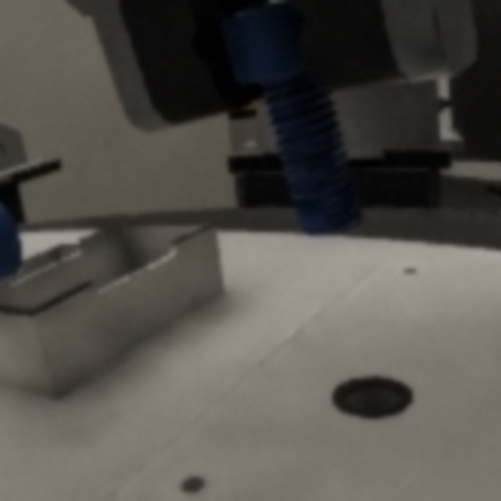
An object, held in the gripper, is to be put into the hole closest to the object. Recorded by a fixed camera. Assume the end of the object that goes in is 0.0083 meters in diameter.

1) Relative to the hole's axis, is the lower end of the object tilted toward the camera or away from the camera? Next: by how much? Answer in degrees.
Away, 5 degrees
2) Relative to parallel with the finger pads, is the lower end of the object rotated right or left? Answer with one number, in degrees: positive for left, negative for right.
-1
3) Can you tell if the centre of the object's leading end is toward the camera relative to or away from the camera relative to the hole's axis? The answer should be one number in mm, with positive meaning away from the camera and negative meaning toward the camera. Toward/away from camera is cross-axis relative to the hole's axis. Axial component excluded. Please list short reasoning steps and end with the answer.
Lower end at (332, 225), hole at (372, 396)
Gap along the axis ≈ 28.8 mm
Pushed straight in, it lands at (343, 417)
Its miss has a component of 20.5 px toward the camera
Scale that way ≈ 3.4 px/mm
Offset = 20.5 / 3.4 = 6.0 mm
Answer: -6.0
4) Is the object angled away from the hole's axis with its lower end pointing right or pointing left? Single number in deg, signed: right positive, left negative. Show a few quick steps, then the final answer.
Lower end at (332, 225)
20 mm back along its center line: (293, 74)
If it were straight, that would be at (324, 69)
The difference has a component of 30.4 px left
At about 8.5 px/mm, that's 30.4 / 8.5 = 3.6 mm
Its rear end leans asin(3.6 / 20) = 10° that way, so its lower end points right
Answer: 10
